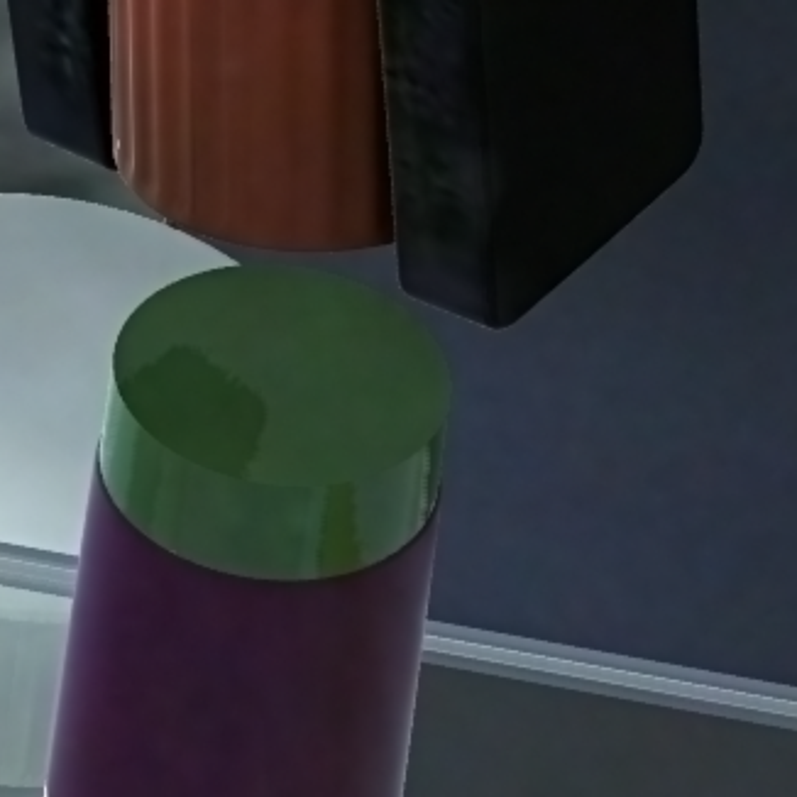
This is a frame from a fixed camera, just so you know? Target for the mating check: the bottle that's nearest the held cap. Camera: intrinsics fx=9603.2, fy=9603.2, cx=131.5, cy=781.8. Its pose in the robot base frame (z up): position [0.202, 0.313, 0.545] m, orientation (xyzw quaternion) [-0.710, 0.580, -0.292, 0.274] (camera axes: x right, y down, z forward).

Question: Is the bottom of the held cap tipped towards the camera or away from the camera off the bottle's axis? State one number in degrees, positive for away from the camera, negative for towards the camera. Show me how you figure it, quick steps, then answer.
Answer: If it were straight, the held cap would be seen about 51° from end-on
It's seen about 58° from end-on
Its tail end leans 58 - 51 = 7° away from the camera, so its bottom points towards the camera
=> -7

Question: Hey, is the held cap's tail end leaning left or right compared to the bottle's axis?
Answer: left

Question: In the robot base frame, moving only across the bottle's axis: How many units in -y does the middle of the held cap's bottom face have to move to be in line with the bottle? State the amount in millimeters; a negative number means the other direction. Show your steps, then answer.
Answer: Move right ≈ -0.1 mm, along [0.05, -1.00, 0.00]
Move away from the camera ≈ 2.1 mm, along [1.00, 0.05, 0.00]
y: -0.1 × -1.0 + 2.1 × 0.05 = 0.2 mm
=> -0.2

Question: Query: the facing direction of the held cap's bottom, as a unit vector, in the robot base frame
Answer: [-0.10, -0.13, -0.99]

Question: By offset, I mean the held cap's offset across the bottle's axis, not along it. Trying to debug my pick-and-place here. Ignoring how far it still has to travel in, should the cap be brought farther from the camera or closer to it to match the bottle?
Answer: Farther
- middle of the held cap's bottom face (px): [316, 145]
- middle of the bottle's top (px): [282, 373]
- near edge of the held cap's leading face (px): [297, 256]
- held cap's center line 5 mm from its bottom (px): [315, 73]
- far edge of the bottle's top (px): [298, 264]
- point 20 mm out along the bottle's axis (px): [319, 116]
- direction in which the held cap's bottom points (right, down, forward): [0.02, 0.81, 0.59]

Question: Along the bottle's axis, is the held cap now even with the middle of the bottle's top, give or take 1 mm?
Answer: no
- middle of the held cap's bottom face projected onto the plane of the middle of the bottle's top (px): [280, 395]
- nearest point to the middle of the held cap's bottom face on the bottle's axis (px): [318, 123]
